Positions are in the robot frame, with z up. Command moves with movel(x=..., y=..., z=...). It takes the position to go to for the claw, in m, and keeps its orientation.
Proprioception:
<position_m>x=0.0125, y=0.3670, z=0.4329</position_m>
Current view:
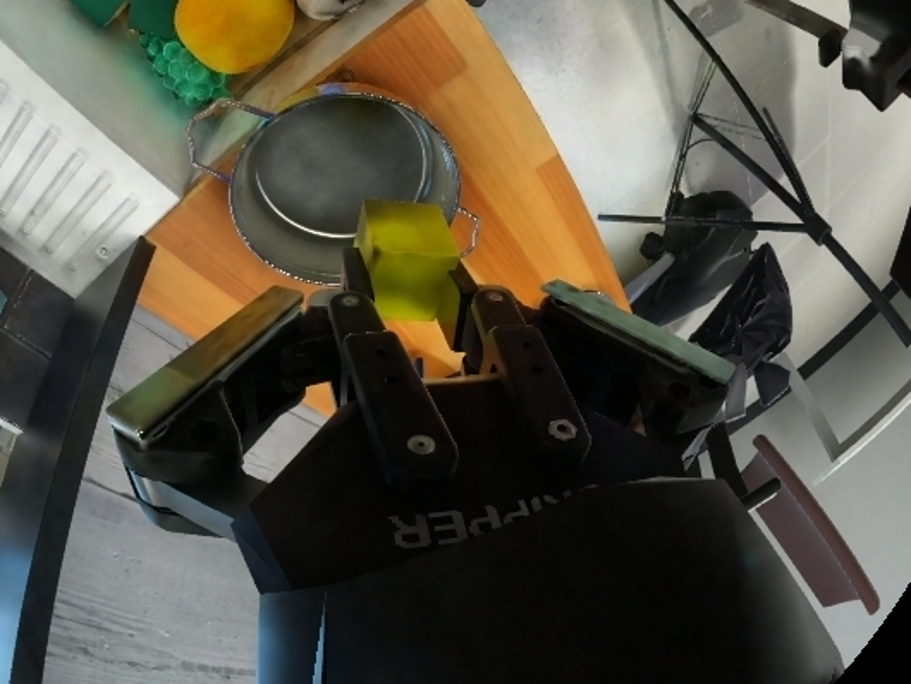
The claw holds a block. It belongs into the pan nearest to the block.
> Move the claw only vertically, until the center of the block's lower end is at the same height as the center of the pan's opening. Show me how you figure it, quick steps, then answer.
Now at x=0.0125, y=0.3670, z=0.4329
Move by x=0.0000, y=0.0000, z=-0.0293
x: 0.0125 + 0.0000 = 0.0125
y: 0.3670 + 0.0000 = 0.3670
z: 0.4329 - 0.0293 = 0.4036
Final answer: movel(x=0.0125, y=0.3670, z=0.4036)
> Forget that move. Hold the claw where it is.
movel(x=0.0125, y=0.3670, z=0.4329)
